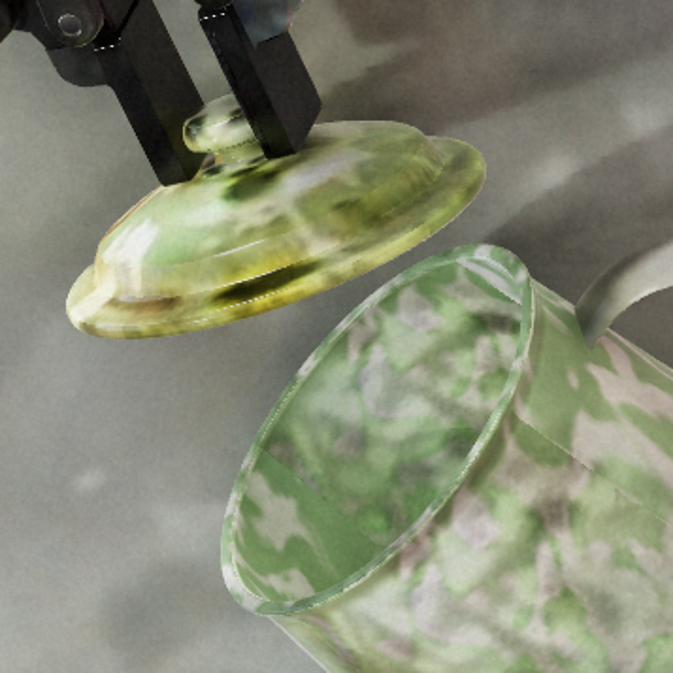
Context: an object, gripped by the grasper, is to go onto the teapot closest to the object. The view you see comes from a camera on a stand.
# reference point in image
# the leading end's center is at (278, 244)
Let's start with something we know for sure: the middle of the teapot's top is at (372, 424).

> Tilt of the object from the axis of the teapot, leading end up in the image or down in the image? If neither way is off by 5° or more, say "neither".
down
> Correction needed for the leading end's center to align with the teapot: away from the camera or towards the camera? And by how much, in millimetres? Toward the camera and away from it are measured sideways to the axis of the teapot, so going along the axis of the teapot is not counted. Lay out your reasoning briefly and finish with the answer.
Leading end at (278, 244), teapot at (372, 424)
Gap along the axis ≈ 35.5 mm
Pushed straight on, it lands at (395, 337)
Its miss has a component of 36.5 px away from the camera
Scale that way ≈ 1.95 px/mm
Offset = 36.5 / 1.95 = 18.7 mm
Answer: towards, 18.7 mm
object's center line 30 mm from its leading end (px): (231, 117)
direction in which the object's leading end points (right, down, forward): [0.35, 0.90, 0.25]
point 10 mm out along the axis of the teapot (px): (338, 398)
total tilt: 30°
